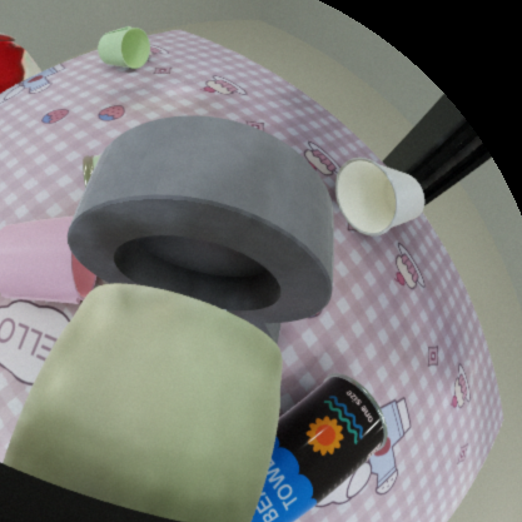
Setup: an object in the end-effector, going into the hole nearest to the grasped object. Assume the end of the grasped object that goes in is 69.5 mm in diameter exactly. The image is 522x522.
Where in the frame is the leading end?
(186, 325)
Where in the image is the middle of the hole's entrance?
(195, 280)
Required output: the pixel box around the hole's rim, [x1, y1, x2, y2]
[113, 235, 280, 310]
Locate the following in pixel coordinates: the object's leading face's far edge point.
(182, 340)
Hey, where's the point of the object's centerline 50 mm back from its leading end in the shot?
(131, 477)
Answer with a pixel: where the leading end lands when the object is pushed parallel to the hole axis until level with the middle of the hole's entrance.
(203, 249)
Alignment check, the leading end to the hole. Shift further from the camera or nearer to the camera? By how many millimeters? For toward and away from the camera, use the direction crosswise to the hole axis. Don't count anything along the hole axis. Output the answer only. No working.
further, 29.7 mm
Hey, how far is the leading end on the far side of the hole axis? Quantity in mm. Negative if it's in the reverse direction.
-29.7
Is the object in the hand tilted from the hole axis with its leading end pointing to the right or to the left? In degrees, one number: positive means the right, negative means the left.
5
